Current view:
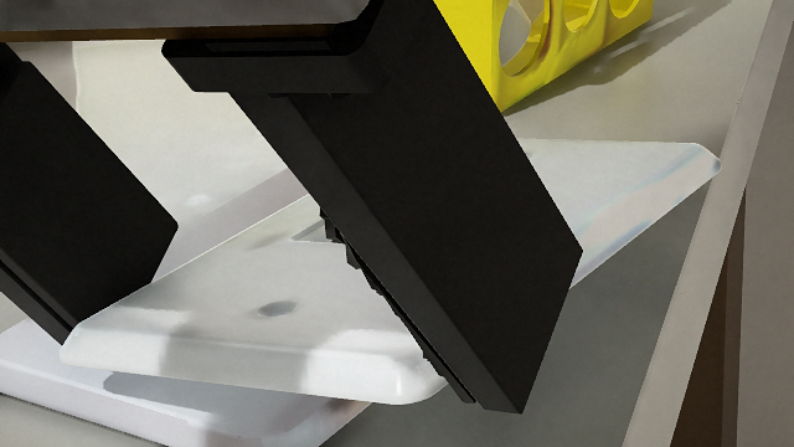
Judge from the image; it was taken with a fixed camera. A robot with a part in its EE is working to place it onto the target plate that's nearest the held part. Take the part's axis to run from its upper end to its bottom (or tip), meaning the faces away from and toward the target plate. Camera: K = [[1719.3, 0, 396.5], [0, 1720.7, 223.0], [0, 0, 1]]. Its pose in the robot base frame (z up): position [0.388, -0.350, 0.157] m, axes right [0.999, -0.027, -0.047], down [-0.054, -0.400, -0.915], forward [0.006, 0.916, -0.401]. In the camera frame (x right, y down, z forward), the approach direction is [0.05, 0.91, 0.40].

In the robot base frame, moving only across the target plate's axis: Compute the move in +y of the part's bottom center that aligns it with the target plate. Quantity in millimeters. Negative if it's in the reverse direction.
23.0
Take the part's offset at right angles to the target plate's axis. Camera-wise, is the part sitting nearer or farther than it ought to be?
nearer
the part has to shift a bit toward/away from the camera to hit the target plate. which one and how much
away, 23.4 mm
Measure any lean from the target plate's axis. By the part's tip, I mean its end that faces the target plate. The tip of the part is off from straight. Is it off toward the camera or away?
toward
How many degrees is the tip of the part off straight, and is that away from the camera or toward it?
6°, toward the camera
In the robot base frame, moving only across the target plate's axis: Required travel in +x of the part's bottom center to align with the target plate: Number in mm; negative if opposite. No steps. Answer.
-20.3
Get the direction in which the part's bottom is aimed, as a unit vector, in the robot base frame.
[0.11, -0.10, -0.99]
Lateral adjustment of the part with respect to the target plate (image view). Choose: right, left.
Left
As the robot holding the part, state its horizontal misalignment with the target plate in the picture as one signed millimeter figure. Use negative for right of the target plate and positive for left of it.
-19.9 mm
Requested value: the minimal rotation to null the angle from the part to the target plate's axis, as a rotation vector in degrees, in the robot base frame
[6, 6, 0]
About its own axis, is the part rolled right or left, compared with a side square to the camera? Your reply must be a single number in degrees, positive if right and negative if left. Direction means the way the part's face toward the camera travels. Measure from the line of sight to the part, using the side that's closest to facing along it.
-35
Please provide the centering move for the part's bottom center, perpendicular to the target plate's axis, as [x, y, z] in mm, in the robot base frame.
[-20.3, 23.0, 0.0]
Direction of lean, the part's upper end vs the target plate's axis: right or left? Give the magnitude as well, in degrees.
Left, 6 degrees
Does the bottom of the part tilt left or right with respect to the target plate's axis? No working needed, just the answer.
Right
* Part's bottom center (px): [414, 259]
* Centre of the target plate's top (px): [305, 263]
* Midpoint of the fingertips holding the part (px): [309, 304]
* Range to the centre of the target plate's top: 32.7 cm
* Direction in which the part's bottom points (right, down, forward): [0.16, 0.94, 0.31]
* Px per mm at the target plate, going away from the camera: 2.2
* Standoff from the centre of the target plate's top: 10.3 mm
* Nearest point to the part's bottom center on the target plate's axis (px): [301, 214]
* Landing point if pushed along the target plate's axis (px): [416, 312]
